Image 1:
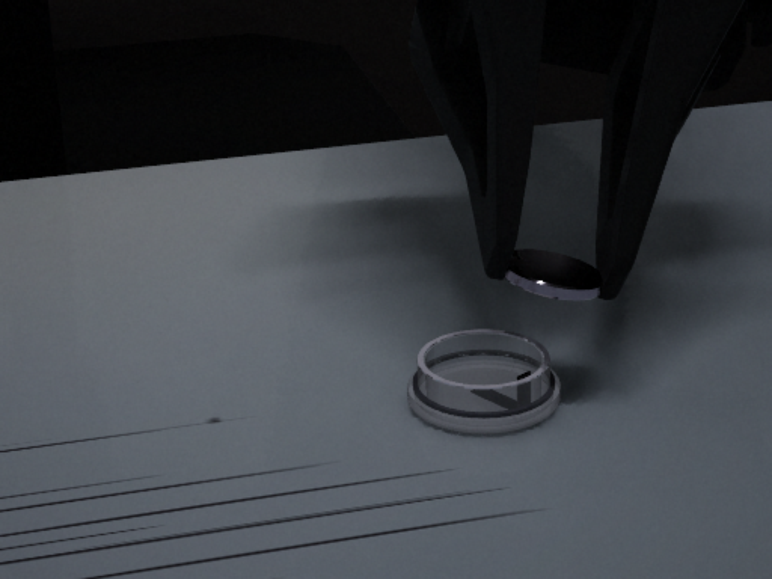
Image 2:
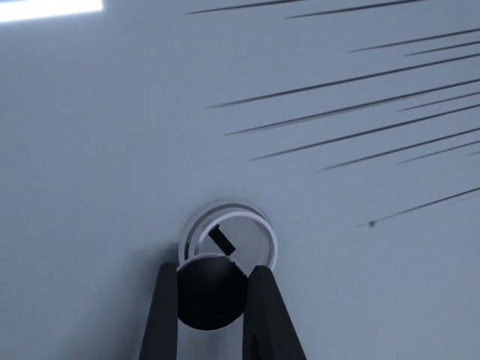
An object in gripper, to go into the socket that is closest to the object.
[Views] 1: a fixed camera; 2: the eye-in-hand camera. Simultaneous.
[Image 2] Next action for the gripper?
Tilt the object's back end 12 degrees right and 3 degrees toward the top of the picture, pivoting on its leading end. Move the object 13.2 mm right and 3.0 mm toward the top of the picture. Then slide it straight in.
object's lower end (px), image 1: (549,283)
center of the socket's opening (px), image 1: (483,357)
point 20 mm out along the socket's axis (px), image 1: (483,261)
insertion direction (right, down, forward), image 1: [0.03, 0.91, 0.41]
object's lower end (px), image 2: (208,289)
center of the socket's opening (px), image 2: (237,255)
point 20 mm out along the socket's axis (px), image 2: (267,279)
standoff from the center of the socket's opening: 13.6 mm
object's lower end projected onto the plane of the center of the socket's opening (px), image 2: (192,271)
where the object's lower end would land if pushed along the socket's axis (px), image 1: (549,347)
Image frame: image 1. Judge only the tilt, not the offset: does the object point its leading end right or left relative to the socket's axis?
left
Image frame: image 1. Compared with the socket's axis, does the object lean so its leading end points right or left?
left
